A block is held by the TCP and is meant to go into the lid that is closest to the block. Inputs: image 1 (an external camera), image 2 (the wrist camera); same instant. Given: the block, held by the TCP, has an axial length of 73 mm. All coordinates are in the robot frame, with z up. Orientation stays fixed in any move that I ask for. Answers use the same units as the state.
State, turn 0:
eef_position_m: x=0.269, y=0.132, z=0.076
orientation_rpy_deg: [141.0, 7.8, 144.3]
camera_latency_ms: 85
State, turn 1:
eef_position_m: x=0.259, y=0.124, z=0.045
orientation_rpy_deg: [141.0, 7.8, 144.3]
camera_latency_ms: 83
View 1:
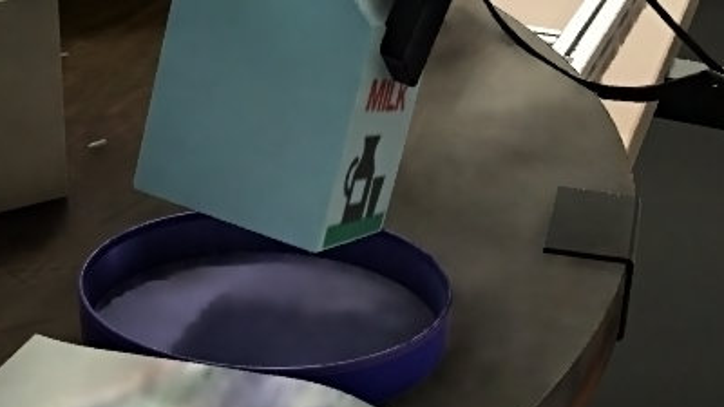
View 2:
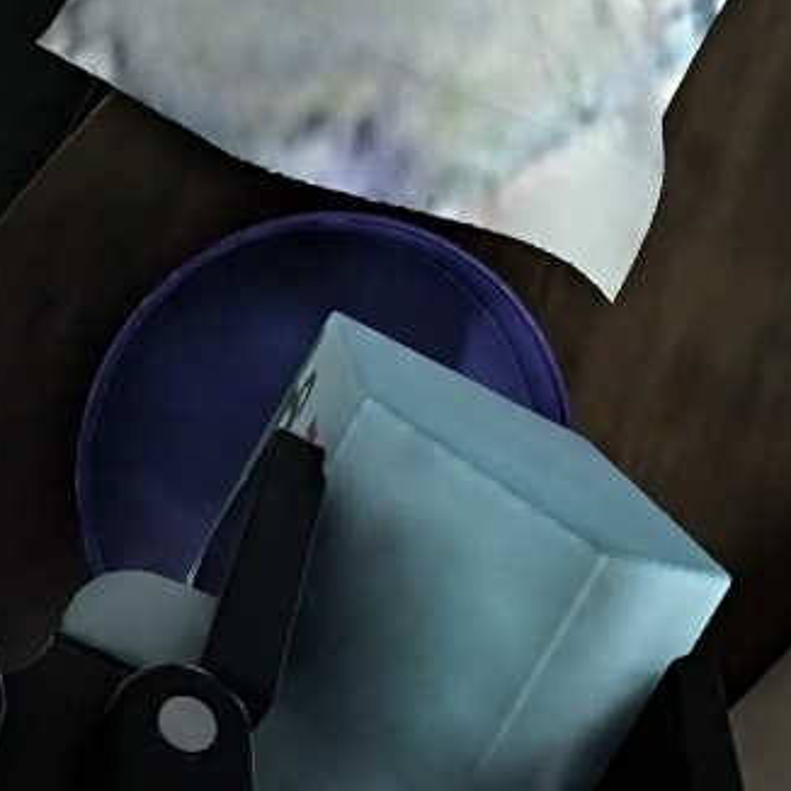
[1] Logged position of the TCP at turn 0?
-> x=0.269, y=0.132, z=0.076
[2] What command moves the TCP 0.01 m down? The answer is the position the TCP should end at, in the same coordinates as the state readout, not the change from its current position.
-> x=0.259, y=0.124, z=0.035
